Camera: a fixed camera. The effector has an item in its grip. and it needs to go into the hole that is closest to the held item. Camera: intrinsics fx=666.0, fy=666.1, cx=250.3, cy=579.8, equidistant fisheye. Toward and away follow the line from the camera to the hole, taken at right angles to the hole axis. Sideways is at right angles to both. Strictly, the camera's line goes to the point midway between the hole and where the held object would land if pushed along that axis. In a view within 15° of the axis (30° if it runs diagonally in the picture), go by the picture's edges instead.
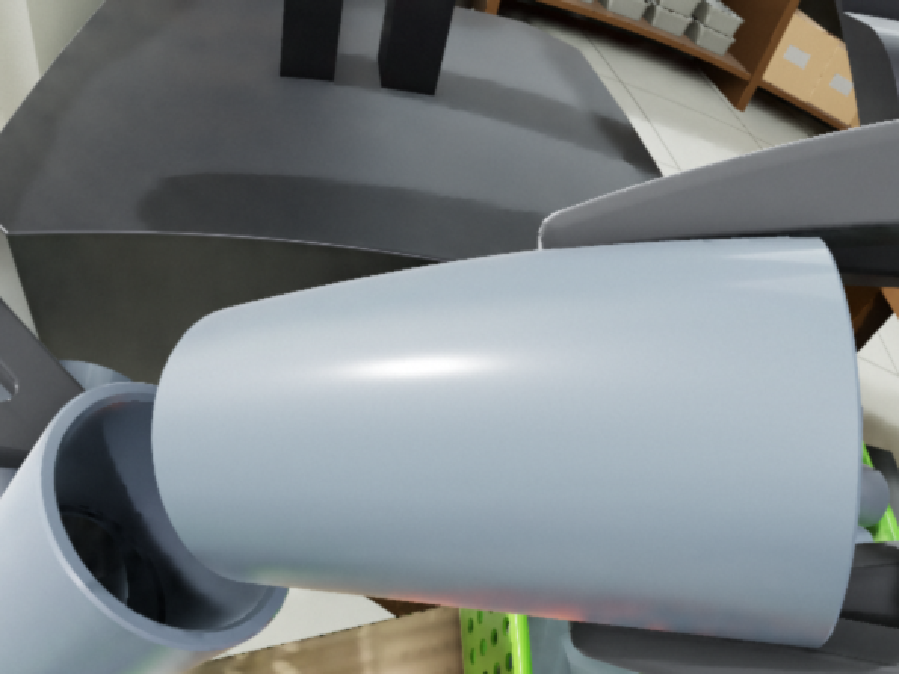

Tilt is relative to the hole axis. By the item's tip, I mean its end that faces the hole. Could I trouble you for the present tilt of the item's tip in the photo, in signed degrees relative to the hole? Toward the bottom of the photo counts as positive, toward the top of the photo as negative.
-27°
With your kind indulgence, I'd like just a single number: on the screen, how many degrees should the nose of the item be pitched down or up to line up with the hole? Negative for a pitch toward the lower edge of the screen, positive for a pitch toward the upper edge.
-27°
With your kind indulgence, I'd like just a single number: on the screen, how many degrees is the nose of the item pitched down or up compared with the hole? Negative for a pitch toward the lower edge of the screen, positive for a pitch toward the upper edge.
+27°
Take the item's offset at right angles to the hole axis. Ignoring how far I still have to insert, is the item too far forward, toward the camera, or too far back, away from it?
It's too far back.
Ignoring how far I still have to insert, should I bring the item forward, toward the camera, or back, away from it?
I should bring it forward.
